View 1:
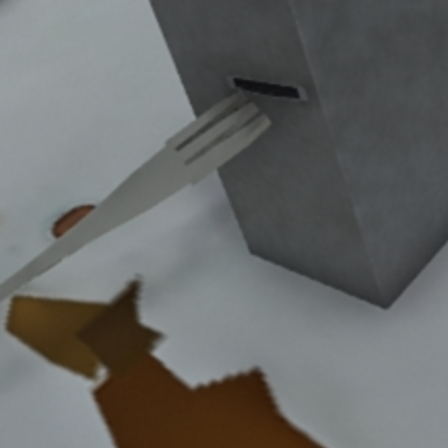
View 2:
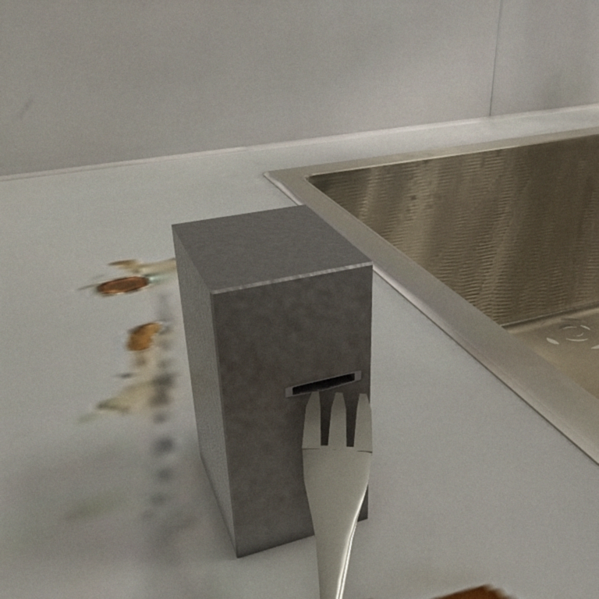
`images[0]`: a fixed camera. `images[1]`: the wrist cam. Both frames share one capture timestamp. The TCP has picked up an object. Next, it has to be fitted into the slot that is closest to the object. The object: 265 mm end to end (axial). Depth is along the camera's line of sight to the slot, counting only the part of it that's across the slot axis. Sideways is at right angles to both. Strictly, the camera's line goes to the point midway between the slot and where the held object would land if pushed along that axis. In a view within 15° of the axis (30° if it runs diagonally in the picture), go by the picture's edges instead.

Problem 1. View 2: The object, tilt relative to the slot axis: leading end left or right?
right

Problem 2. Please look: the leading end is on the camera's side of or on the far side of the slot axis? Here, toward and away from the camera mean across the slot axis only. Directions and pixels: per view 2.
far side

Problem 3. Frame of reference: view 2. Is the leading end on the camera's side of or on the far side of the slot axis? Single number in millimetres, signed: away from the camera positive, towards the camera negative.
+1.2

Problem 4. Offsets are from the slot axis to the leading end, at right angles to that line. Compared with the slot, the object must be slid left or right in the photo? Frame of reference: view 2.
Left
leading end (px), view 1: (255, 106)
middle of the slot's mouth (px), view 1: (265, 88)
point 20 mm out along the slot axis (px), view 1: (188, 149)
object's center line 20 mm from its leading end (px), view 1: (163, 172)
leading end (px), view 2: (339, 394)
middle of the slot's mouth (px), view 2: (324, 384)
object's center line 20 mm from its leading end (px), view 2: (336, 462)
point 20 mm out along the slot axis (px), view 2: (358, 431)
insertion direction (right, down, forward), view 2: [-0.35, -0.42, 0.84]
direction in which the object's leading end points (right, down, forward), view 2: [0.07, -0.63, 0.77]
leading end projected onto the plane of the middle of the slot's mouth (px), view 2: (331, 383)
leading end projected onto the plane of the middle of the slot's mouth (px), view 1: (273, 91)
